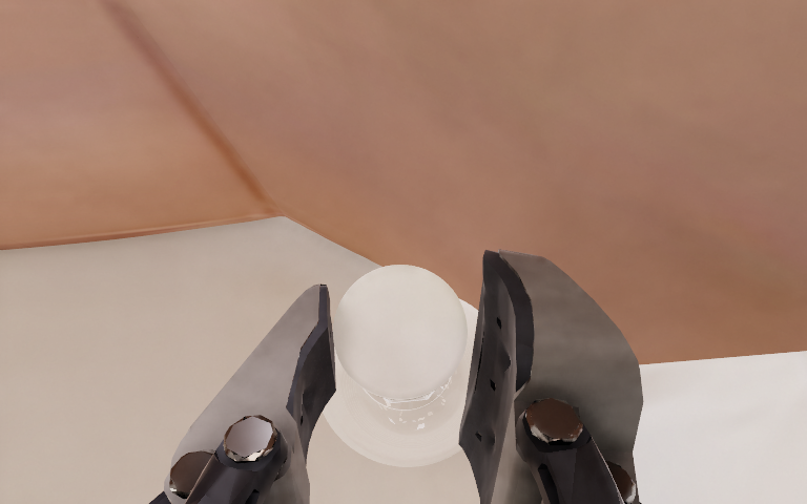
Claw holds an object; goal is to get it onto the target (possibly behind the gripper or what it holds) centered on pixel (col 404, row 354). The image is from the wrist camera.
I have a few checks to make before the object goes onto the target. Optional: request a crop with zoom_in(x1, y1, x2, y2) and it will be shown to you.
zoom_in(290, 250, 490, 450)
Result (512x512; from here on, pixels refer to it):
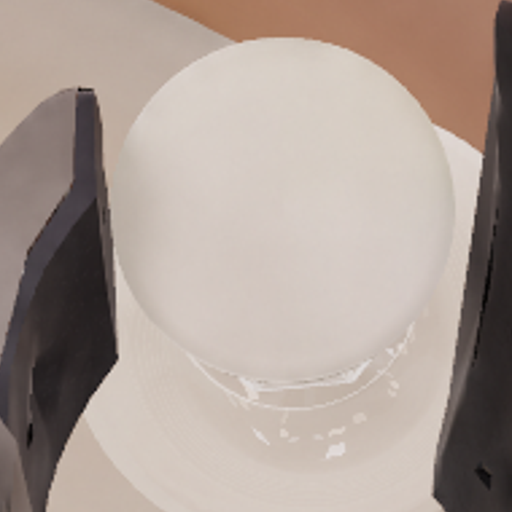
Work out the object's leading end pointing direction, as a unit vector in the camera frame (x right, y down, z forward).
[0.01, 0.24, 0.97]
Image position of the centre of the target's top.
(292, 265)
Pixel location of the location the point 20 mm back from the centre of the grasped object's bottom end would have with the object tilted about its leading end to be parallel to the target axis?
(281, 196)
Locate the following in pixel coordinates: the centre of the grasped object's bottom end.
(284, 220)
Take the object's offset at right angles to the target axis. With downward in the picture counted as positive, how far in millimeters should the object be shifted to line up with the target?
+4.4 mm
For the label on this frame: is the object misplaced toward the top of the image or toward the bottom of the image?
Top
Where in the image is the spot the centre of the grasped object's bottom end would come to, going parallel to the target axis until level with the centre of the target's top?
(284, 222)
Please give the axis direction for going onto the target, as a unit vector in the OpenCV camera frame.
[0.01, 0.26, 0.97]
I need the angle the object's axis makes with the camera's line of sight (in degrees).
5°
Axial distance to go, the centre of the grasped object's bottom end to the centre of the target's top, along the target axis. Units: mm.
Unclear when looking along the axis: roughly 0 to 12 mm. A look from the side would help.
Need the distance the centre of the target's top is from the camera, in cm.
14.5 cm
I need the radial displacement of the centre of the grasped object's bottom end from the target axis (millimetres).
4.5 mm
